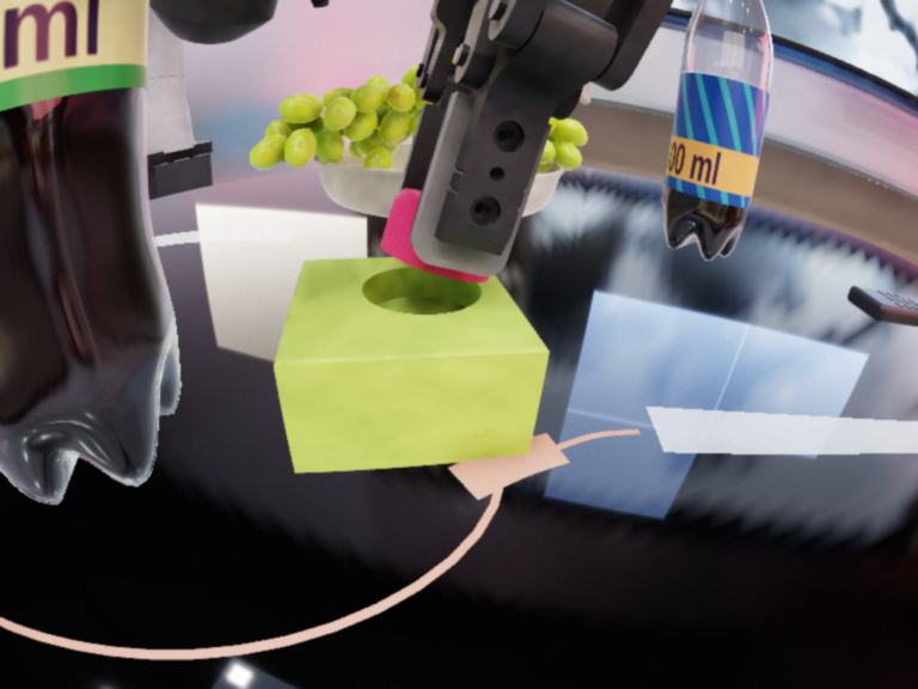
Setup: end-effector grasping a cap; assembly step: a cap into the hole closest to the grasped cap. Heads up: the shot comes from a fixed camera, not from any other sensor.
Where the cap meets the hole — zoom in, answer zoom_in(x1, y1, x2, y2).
zoom_in(300, 130, 560, 390)
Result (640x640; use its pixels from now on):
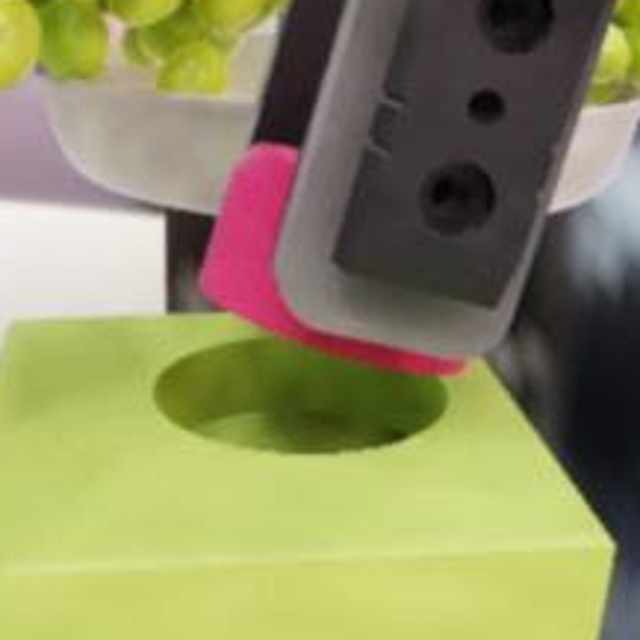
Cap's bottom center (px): [333, 321]
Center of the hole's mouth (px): [300, 388]
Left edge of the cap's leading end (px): [198, 280]
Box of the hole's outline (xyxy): [152, 336, 448, 453]
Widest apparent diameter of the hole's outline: 295 px
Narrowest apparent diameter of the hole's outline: 116 px
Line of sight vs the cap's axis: 78 deg
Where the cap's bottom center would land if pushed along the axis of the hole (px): [330, 376]
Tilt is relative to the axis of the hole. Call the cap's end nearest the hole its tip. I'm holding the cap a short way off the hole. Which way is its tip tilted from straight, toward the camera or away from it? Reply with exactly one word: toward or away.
toward
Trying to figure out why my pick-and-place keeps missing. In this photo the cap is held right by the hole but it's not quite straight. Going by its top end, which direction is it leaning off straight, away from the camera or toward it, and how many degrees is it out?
Away from the camera, 7°
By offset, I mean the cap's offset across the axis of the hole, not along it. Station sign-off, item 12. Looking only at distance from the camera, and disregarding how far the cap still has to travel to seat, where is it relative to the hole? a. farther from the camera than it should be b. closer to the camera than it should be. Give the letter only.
a
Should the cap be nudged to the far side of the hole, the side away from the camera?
No
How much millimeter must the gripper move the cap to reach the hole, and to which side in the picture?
3.2 mm to the left
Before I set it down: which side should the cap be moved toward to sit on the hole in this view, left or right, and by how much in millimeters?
Left, 3.2 millimeters
